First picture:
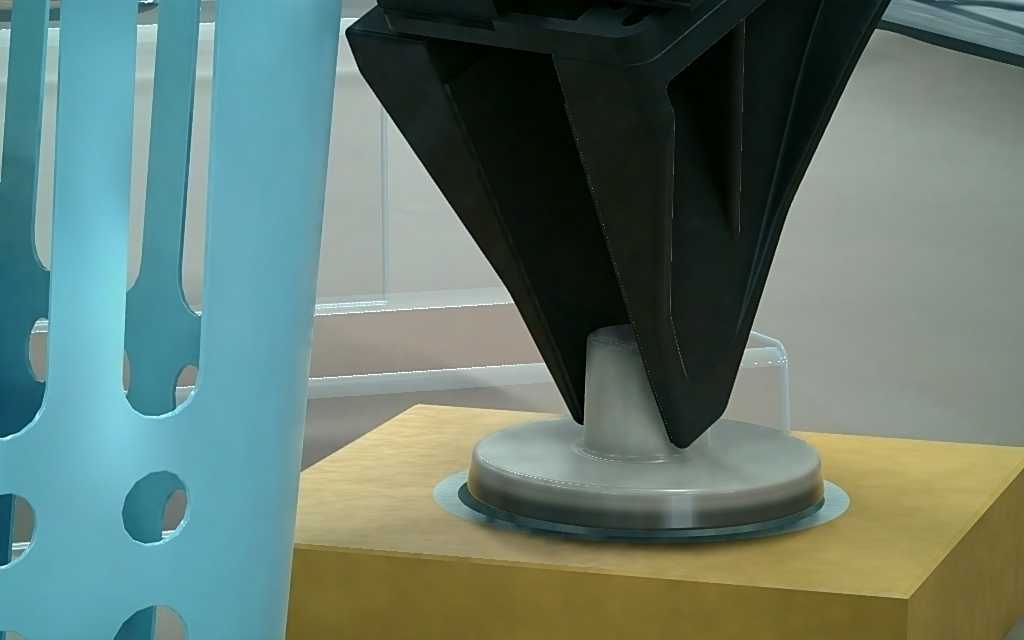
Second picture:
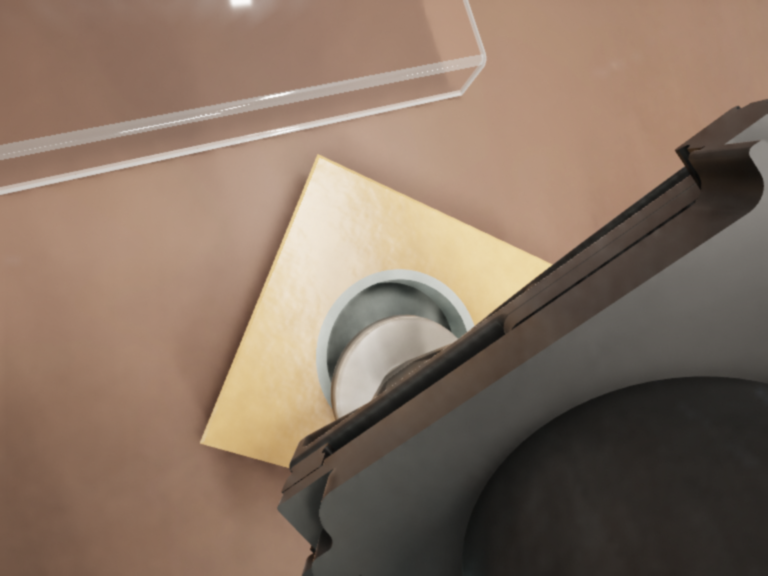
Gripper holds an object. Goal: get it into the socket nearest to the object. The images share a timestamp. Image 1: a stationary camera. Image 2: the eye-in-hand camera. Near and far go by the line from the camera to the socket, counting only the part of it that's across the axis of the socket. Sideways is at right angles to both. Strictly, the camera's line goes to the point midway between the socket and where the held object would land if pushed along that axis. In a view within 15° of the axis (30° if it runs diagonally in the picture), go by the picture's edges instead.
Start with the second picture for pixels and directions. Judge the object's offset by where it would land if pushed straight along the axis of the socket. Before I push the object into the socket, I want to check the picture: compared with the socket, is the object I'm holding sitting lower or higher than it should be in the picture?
lower
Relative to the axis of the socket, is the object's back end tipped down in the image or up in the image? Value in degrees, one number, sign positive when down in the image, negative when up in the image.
1
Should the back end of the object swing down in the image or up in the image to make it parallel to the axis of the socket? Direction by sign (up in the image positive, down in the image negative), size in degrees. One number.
1
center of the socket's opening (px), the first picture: (641, 495)
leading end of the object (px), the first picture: (645, 487)
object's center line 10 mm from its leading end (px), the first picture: (646, 431)
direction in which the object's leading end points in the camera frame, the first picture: [-0.01, 0.98, 0.19]
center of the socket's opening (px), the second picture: (402, 354)
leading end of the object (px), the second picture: (404, 389)
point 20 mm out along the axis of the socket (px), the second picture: (419, 358)
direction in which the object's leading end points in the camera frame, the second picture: [-0.28, 0.05, 0.96]
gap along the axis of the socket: 4.4 mm
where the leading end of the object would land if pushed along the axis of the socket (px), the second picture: (400, 387)
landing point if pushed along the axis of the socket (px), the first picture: (645, 512)
